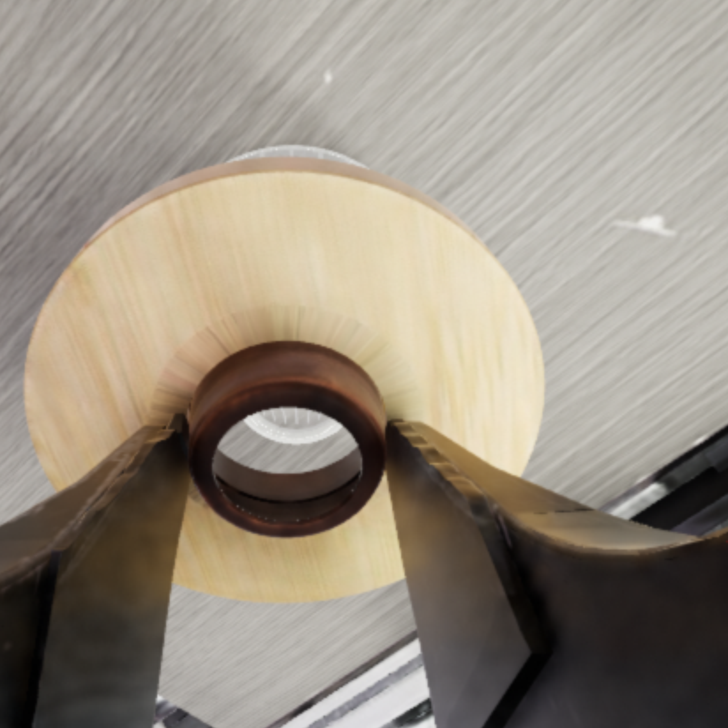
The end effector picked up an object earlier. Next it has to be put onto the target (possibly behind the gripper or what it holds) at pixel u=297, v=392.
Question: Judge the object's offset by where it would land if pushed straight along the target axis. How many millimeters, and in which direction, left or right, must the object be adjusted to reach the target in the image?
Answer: 2.7 mm, right

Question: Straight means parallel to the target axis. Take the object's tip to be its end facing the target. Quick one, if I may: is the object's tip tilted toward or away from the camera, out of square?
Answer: Toward

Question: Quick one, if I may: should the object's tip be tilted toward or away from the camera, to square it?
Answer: Away

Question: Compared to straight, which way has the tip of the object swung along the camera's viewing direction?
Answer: Toward the camera
